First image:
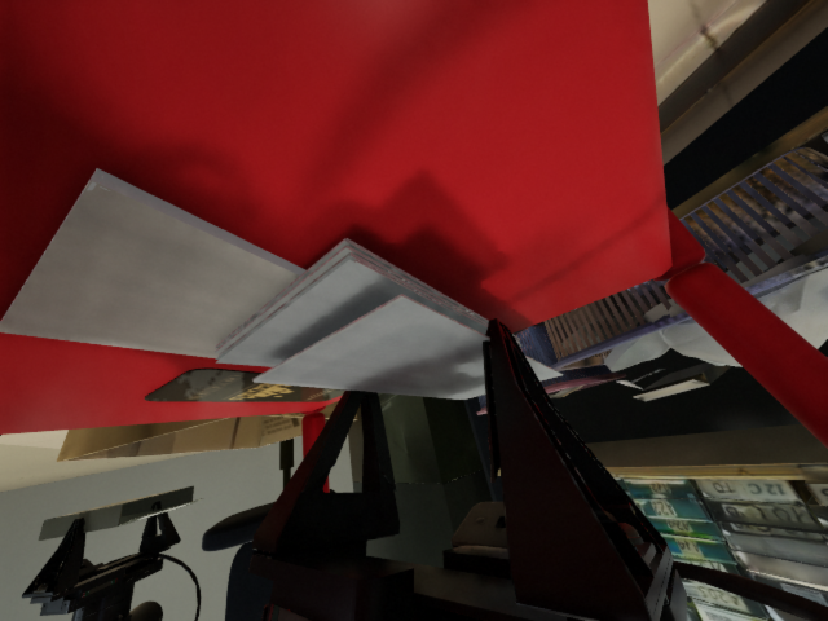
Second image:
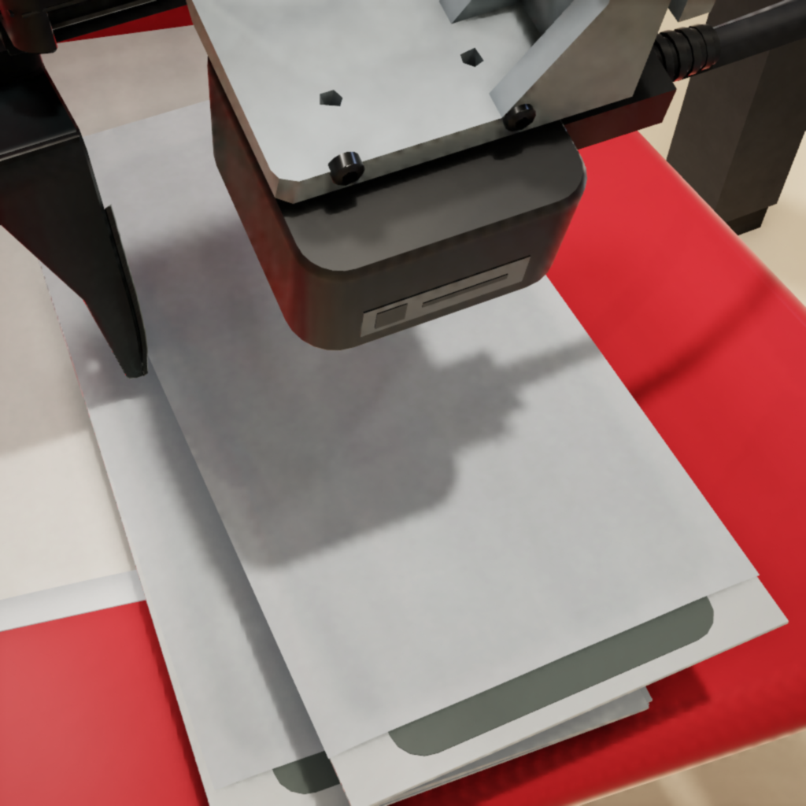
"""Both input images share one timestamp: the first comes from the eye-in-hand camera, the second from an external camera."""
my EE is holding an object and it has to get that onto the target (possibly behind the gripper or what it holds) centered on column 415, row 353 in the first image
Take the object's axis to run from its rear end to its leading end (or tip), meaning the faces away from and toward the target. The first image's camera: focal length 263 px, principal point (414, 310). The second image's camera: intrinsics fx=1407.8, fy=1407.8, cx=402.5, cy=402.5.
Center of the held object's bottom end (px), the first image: (451, 375)
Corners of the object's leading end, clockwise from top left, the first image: (251, 379), (401, 293), (563, 374), (465, 398)
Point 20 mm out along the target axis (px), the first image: (423, 387)
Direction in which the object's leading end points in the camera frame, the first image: [-0.13, -0.88, 0.46]
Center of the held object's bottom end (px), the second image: (370, 352)
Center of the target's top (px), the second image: (289, 385)
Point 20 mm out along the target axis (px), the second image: (289, 326)
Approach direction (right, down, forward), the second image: [-0.06, 0.58, 0.81]
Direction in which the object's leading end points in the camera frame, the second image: [0.01, 0.62, 0.78]
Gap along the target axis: 17.4 mm
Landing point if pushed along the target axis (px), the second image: (367, 402)
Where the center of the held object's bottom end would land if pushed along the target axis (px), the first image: (443, 347)
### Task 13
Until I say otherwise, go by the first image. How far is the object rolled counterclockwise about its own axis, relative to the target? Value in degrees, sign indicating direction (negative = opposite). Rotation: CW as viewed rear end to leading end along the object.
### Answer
3
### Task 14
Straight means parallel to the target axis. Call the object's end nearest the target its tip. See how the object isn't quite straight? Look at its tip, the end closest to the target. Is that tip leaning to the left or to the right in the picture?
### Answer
Right
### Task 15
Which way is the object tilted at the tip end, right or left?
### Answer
Right
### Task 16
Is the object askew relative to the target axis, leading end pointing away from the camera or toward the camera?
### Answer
Away
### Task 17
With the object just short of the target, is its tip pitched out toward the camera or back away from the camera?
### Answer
Back away from the camera
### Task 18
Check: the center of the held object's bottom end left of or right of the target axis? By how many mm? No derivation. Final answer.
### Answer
17.1 mm right
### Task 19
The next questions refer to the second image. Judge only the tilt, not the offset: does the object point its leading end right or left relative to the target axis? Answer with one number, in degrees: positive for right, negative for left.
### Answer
4
